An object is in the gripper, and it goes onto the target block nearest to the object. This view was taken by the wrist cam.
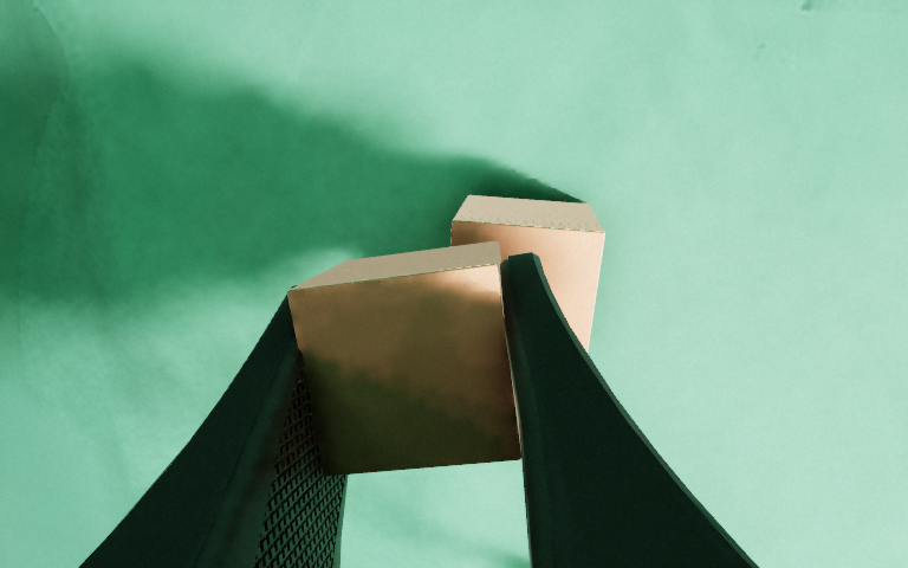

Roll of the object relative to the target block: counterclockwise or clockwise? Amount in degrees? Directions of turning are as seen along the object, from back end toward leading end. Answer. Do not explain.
Counterclockwise, 12°
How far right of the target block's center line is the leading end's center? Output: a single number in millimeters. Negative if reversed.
-16
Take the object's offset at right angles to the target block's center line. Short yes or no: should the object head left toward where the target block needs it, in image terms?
No
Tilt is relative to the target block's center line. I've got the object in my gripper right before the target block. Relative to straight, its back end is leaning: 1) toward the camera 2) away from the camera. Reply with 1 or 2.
1
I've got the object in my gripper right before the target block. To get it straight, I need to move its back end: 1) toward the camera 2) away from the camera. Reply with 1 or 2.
2
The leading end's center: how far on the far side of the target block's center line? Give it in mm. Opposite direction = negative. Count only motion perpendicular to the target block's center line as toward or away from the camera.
+7
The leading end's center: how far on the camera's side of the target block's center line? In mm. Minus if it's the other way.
-7
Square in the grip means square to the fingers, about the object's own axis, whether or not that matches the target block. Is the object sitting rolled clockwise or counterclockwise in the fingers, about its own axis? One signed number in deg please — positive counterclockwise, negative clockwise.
-1
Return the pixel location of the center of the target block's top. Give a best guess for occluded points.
(520, 295)
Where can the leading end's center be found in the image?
(431, 323)
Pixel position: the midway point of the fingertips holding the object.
(420, 307)
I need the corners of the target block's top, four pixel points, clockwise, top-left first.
(450, 219), (606, 231), (586, 366), (444, 351)
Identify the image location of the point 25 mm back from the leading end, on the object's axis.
(410, 366)
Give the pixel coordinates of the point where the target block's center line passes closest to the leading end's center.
(519, 311)
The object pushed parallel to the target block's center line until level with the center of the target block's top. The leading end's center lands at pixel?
(438, 306)
